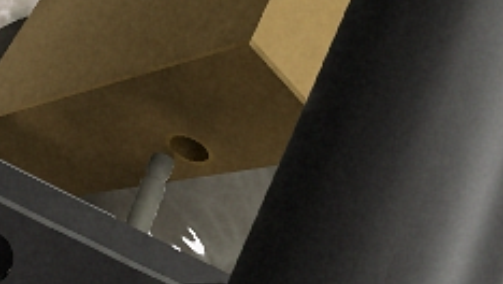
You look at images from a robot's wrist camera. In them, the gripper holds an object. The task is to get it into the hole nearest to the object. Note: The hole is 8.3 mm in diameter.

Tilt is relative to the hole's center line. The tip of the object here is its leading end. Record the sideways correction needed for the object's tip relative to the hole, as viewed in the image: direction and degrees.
Right, 4.9°
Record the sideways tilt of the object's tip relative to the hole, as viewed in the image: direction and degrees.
Left, 4.9°
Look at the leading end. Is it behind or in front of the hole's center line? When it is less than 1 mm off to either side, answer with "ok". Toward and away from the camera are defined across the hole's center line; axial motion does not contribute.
Behind
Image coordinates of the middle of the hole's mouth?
(189, 149)
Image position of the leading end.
(162, 159)
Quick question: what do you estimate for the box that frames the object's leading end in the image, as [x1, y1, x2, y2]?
[151, 152, 174, 165]
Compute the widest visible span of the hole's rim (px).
42 px
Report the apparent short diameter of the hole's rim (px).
21 px
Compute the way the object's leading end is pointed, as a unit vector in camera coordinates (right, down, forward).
[0.31, -0.83, 0.47]
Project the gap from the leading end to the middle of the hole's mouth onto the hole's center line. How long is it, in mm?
2 mm
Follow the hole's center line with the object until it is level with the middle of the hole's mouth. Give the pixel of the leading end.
(167, 150)
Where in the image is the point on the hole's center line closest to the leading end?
(185, 157)
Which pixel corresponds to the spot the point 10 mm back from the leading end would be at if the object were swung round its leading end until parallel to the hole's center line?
(142, 199)
